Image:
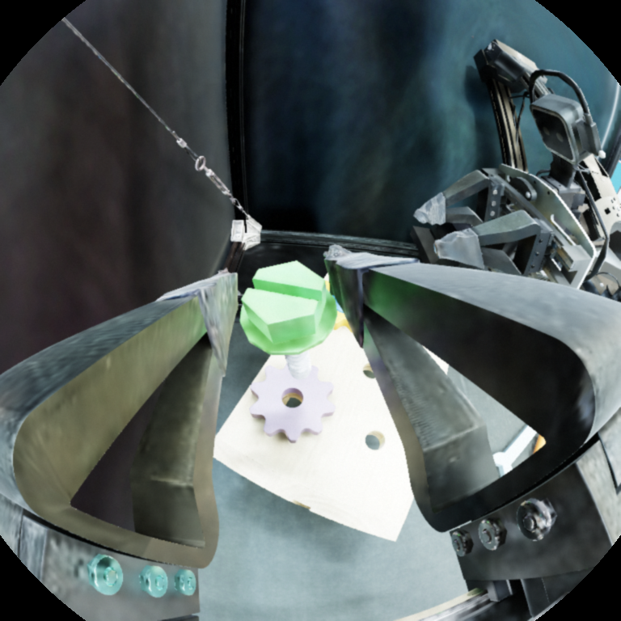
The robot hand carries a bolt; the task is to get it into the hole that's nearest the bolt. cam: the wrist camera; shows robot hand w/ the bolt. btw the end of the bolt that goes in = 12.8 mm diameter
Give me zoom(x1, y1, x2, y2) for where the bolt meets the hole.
zoom(240, 300, 370, 430)
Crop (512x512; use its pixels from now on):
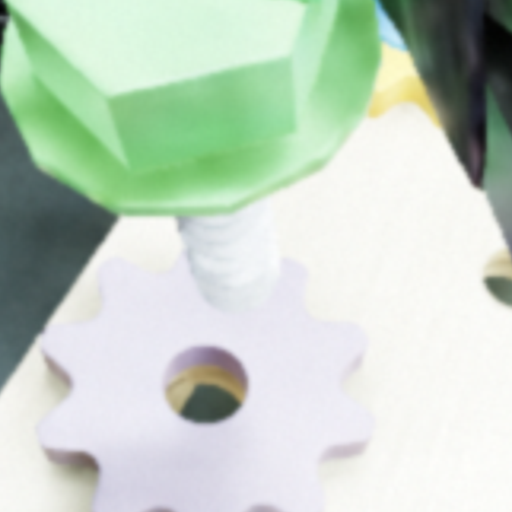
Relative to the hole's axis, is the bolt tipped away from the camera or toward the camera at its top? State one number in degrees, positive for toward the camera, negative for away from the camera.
+3
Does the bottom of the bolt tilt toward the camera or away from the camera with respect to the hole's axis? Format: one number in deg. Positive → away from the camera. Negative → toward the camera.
+3
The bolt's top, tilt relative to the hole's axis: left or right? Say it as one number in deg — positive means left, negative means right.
+7
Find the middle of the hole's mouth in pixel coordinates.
(205,383)
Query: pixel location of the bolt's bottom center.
(237,274)
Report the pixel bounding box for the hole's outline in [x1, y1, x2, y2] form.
[162, 344, 248, 423]
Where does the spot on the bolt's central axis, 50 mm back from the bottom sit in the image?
(185,36)
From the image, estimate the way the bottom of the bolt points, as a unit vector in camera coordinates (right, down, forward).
[0.06, 0.60, 0.80]
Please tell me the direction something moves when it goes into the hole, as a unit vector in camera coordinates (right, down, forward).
[-0.06, 0.64, 0.76]
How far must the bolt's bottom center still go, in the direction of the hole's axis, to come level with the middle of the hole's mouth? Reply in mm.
35.3 mm
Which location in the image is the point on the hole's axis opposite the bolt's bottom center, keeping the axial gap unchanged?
(206,283)
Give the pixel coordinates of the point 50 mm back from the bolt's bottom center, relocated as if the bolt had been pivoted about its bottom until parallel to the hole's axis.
(256,12)
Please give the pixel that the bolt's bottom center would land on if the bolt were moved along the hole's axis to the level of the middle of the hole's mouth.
(230,376)
